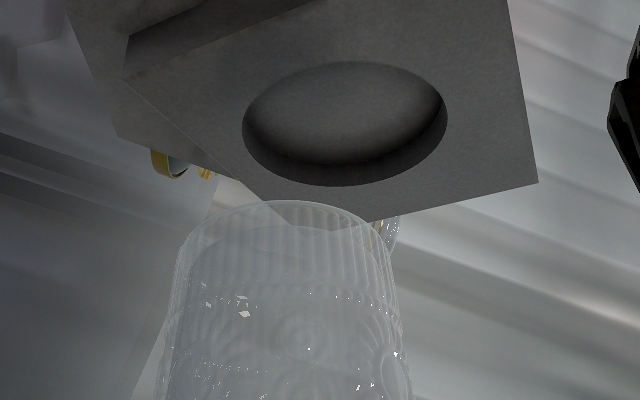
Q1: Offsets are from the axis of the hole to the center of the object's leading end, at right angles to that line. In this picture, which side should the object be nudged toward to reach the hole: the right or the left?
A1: It should be nudged toward the right.
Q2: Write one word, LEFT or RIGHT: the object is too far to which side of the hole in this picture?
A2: LEFT
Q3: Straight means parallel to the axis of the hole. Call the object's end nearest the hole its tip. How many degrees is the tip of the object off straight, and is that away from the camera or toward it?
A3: 6°, away from the camera
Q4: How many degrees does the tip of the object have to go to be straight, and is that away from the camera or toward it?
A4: 6°, toward the camera
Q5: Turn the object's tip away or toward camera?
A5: toward
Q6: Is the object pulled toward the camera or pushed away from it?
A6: pushed
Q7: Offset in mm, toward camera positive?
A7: -16 mm
